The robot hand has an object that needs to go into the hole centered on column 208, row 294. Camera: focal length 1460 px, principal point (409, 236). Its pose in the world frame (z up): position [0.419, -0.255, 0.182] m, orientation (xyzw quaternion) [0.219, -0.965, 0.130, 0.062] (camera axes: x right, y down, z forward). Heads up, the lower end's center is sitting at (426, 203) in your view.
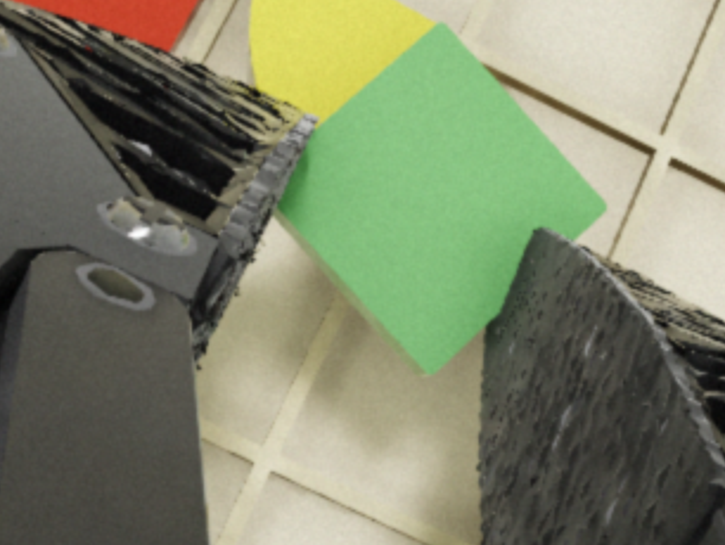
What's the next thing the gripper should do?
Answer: Swing the object's tail end 4° up in the image, pivoting on its lower end. Turn it 22° counterclockwise, as seen from its tail end. Move the object 21.4 mm left and 4.8 mm down in the image. Then slide it straight in.
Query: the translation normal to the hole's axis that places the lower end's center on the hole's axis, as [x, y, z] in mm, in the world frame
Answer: [17.5, 13.2, 0.0]
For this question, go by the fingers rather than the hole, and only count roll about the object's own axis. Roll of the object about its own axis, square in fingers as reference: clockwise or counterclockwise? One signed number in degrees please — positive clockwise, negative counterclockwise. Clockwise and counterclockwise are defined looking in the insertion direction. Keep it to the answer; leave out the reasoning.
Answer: +23
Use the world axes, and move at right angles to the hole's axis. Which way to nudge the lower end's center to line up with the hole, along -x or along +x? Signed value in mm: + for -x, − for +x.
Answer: -17.5
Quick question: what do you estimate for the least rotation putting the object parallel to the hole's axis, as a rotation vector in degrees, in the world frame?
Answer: [3, 3, 0]
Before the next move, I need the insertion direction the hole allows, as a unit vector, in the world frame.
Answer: [0.00, 0.00, -1.00]
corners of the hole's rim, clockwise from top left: (155, 145), (359, 245), (262, 448), (48, 346)
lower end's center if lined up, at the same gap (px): (221, 239)
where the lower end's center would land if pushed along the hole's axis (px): (381, 262)
